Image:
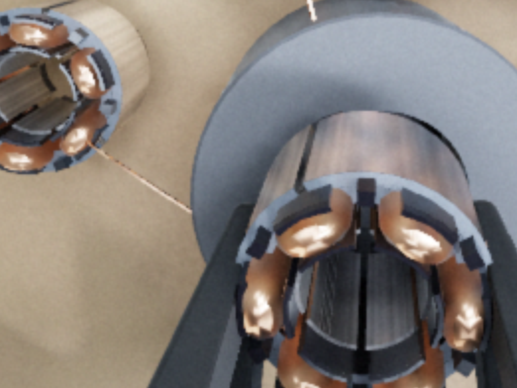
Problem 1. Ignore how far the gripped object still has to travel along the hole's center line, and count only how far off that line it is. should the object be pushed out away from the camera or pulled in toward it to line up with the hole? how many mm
pushed out away from the camera, 7 mm
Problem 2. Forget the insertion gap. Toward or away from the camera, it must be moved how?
Away from the camera
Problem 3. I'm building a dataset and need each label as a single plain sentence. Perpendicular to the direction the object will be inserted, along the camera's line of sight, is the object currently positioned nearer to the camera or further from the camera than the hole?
It is positioned nearer to the camera.
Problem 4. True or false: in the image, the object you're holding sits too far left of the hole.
True
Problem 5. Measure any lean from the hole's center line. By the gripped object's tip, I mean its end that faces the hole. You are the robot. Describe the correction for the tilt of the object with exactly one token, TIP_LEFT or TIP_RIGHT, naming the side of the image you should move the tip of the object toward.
TIP_LEFT
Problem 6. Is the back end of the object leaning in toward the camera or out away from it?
away
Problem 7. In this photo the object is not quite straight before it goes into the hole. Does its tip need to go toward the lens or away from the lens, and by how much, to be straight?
Away from the lens, 2.6°
